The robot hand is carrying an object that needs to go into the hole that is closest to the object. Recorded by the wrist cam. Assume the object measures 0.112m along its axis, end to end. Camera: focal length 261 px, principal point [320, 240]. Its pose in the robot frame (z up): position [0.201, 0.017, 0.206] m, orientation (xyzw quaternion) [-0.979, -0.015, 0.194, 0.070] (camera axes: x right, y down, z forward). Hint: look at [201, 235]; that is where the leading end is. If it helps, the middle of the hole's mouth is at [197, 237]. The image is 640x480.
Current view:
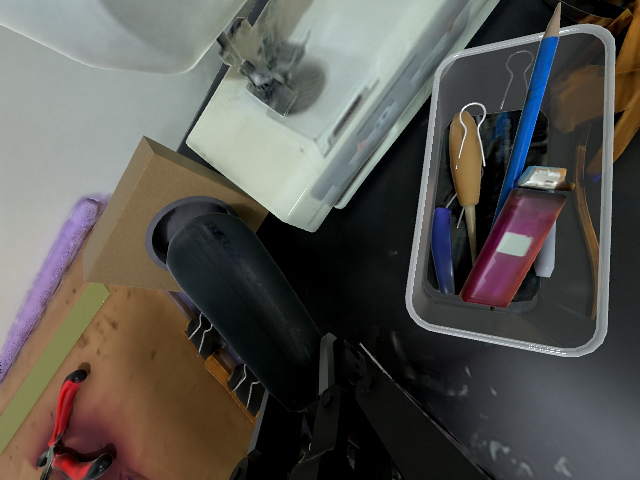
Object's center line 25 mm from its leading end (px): [223, 264]
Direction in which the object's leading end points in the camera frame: [-0.65, -0.70, 0.29]
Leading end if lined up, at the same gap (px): [203, 246]
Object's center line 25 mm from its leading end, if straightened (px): [214, 258]
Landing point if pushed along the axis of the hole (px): [196, 226]
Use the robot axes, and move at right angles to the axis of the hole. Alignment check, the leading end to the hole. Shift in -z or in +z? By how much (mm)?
5 mm -z
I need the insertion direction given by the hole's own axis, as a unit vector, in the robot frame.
[-0.78, 0.56, -0.28]
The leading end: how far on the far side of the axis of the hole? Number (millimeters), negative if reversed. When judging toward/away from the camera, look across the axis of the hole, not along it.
-8
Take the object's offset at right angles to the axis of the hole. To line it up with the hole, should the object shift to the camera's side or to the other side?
the other side
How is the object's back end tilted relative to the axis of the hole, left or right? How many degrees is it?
5° right
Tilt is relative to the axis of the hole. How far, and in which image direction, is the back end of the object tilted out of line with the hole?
5° to the right
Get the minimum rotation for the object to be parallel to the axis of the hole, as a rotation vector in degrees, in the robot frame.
[-14, -16, 8]
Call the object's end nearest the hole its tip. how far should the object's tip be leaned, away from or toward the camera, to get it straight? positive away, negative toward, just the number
+22°
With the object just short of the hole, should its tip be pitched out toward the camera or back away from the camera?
Back away from the camera
